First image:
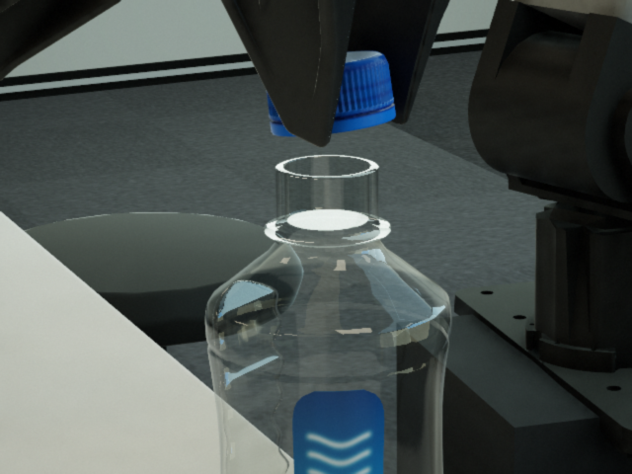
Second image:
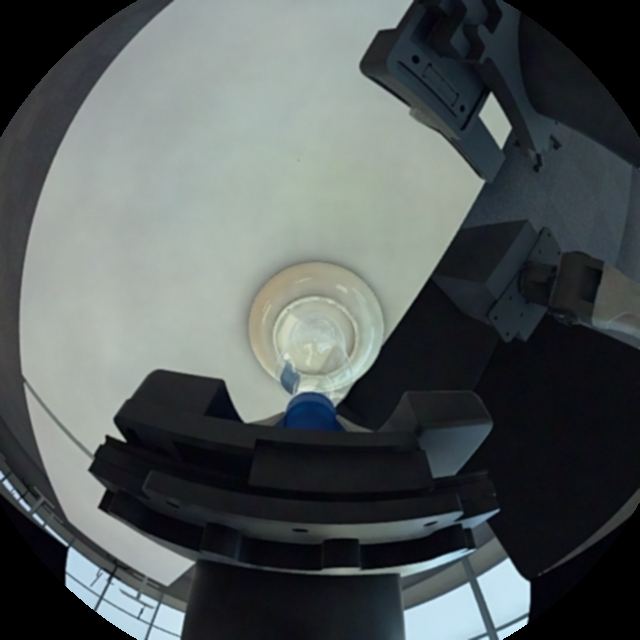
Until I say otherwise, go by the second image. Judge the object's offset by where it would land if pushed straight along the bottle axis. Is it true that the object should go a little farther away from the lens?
No

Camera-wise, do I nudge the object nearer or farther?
nearer

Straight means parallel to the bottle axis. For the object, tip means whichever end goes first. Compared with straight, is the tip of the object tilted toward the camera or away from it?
The tip is tilted 8° away from the camera.

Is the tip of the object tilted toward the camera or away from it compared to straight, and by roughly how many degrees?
Away from the camera, 8°

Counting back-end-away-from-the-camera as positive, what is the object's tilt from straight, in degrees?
-8 degrees
